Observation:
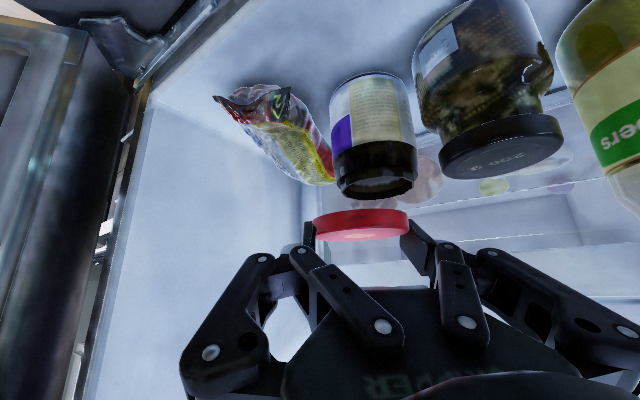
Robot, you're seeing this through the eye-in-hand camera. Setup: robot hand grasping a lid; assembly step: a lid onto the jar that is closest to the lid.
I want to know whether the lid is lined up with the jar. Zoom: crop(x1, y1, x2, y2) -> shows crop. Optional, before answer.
crop(220, 80, 430, 290)
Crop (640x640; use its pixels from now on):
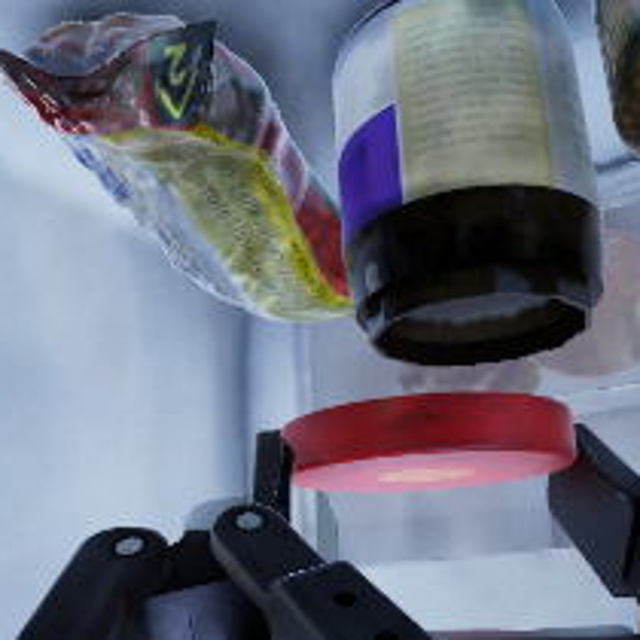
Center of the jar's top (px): [478, 335]
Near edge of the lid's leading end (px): [409, 393]
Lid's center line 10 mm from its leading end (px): [424, 470]
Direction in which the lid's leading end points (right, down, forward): [-0.04, -0.96, 0.28]
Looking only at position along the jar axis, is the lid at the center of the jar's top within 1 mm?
No
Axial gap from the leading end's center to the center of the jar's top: 28.0 mm
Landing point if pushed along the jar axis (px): [410, 309]
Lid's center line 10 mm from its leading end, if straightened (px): [424, 470]
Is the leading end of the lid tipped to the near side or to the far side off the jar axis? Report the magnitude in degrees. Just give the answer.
Near side, 1°
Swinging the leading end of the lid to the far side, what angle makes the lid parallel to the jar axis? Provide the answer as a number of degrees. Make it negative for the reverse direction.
1
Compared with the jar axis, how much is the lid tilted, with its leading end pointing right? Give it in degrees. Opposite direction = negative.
0
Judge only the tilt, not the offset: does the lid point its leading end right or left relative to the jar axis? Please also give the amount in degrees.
0°
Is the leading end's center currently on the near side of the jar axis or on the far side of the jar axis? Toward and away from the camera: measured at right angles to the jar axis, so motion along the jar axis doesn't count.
Near side
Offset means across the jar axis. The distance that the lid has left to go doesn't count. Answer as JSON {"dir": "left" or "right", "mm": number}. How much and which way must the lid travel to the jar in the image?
{"dir": "right", "mm": 15.8}
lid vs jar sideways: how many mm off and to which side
15.8 mm, left
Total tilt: 1°
